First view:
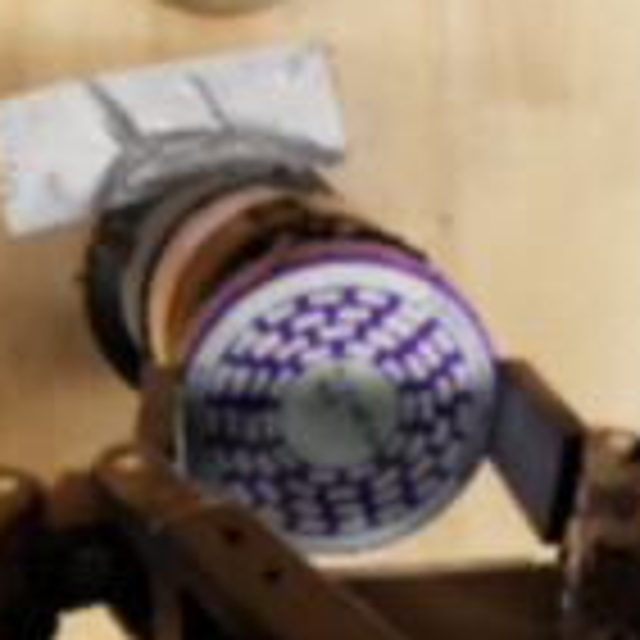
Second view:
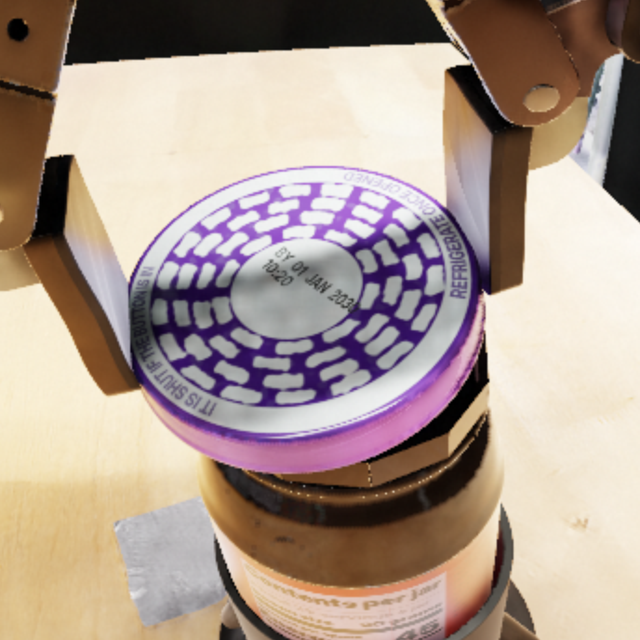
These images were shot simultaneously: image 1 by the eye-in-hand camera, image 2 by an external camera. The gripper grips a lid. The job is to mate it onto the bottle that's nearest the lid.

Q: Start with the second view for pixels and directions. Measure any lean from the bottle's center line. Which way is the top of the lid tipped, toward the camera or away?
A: toward

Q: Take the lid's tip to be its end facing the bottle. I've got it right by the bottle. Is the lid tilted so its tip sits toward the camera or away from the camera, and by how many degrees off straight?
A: Tip away from the camera, 10°

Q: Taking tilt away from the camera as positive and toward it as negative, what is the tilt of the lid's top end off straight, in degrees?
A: -10°

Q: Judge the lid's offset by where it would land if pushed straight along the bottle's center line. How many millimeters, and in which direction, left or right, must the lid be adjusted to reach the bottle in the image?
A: 6.8 mm, right

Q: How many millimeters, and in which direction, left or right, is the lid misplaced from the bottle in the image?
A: 6.8 mm, left

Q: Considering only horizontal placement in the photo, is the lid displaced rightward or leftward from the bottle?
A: It's displaced leftward.

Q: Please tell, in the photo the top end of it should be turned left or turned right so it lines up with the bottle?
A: right

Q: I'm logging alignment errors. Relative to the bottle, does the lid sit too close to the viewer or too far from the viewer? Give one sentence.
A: It sits too close to the viewer.
